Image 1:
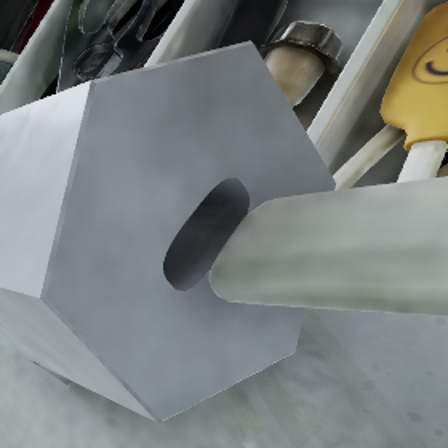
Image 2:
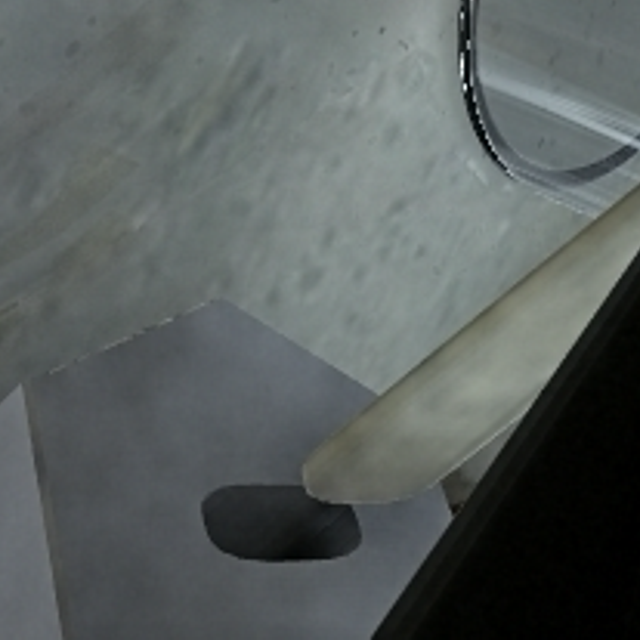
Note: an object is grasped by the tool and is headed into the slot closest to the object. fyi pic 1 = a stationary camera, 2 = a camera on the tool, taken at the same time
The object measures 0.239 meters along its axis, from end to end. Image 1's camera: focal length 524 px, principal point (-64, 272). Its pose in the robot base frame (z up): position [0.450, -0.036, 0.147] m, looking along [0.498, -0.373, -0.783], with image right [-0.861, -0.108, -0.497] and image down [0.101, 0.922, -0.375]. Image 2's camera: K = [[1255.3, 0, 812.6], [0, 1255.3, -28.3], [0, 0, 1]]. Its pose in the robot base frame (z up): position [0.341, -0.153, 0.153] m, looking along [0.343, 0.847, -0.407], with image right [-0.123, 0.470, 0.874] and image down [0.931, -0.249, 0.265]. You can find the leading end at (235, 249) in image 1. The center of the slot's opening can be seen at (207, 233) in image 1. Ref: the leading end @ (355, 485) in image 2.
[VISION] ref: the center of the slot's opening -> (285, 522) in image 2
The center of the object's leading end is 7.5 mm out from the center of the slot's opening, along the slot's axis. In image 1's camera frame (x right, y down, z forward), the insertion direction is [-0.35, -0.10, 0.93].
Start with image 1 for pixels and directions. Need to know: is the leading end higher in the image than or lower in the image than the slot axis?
lower
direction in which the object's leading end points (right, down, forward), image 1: [-0.33, -0.01, 0.94]
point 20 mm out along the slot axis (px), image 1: (340, 239)
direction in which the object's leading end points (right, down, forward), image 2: [-0.74, 0.63, 0.22]
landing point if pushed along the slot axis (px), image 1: (194, 246)

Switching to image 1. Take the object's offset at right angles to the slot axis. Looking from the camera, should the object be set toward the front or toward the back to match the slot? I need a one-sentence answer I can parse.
It should be set toward the back.

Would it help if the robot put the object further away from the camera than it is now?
Yes
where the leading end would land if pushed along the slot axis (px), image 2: (310, 525)

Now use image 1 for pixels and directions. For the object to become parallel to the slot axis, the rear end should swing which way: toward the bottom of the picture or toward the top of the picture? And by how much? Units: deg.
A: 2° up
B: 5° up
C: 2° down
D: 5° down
D

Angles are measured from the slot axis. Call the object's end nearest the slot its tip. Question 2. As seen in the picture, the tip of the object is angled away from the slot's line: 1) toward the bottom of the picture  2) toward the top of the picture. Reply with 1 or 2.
1
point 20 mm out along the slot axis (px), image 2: (409, 410)

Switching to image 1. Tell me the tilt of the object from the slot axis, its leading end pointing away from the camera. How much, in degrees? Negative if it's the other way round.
1
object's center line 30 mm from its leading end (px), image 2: (541, 333)
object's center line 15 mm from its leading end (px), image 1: (345, 245)
